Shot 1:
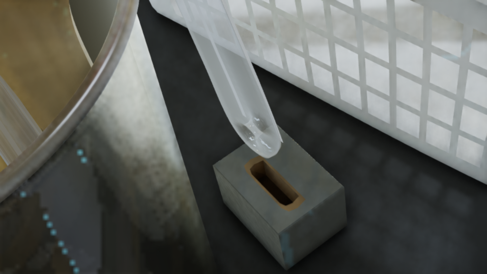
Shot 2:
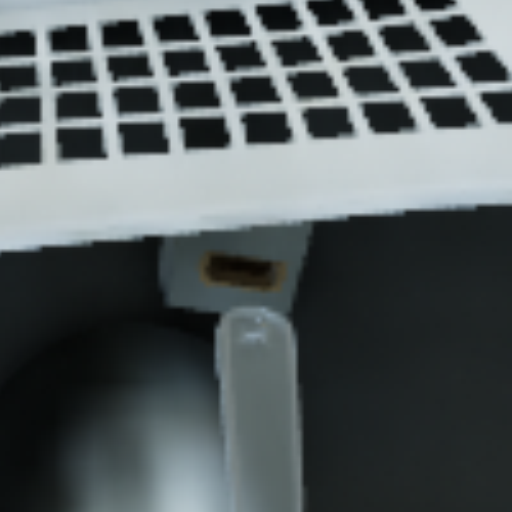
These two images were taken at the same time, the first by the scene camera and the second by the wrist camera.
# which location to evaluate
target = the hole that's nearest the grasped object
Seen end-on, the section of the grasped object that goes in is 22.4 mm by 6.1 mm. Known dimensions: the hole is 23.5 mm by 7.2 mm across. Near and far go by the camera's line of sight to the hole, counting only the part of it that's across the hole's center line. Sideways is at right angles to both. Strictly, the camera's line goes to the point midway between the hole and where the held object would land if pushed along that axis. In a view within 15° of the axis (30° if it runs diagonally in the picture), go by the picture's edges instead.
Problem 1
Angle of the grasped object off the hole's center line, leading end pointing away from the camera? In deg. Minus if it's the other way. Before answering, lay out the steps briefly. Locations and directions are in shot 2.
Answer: Leading end at (252, 312)
50 mm back along its center line: (260, 412)
If it were straight, that would be at (279, 398)
The difference has a component of 4.9 px away from the camera
At about 3.47 px/mm, that's 4.9 / 3.47 = 1.4 mm
Its tail end leans asin(1.4 / 50) = 2° that way, so its leading end points toward the camera
Answer: -2

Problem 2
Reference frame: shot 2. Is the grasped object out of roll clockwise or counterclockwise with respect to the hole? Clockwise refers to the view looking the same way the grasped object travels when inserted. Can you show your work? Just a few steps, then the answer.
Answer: Across its leading end, its midline runs from (235, 311) to (269, 313)
Matched to the hole, that would run from (236, 309) to (269, 315)
So it's rolled about 6° counterclockwise
Answer: counterclockwise

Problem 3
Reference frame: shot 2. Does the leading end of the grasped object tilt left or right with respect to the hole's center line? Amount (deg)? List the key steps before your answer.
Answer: Leading end at (252, 312)
50 mm back along its center line: (260, 412)
If it were straight, that would be at (279, 398)
The difference has a component of 22.3 px left
At about 3.81 px/mm, that's 22.3 / 3.81 = 5.9 mm
Its tail end leans asin(5.9 / 50) = 7° that way, so its leading end points right
Answer: right, 7 degrees

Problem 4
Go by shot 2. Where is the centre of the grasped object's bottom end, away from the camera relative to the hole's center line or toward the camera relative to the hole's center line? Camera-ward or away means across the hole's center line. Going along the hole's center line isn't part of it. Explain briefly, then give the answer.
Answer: Shot 2: leading end at (252, 312), hole at (242, 272)
Shot 1: leading end at (262, 150), hole at (273, 183)
Let g be the gap along the axis, d the offset away from shot 2's camera, and s the offset to the right in shot 2
s ≈ -0.6 mm
In shot 2 it looks 10.5 mm out along the axis: 0.4 g + 0.92 d = 10.5
In shot 1 it looks 11.9 mm out along the axis: 0.58 g - 0.72 d - 0.38 s = 11.9
Solving: g = 22.3 mm, d = 1.7 mm
Answer: away
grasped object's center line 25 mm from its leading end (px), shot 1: (243, 105)
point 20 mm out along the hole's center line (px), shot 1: (266, 151)
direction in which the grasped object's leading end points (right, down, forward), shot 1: [0.26, 0.61, 0.75]
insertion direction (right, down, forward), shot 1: [0.15, 0.61, 0.78]
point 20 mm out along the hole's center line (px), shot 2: (251, 302)
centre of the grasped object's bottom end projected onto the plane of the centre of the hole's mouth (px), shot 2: (242, 279)
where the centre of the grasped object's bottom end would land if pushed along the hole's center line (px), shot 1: (270, 186)
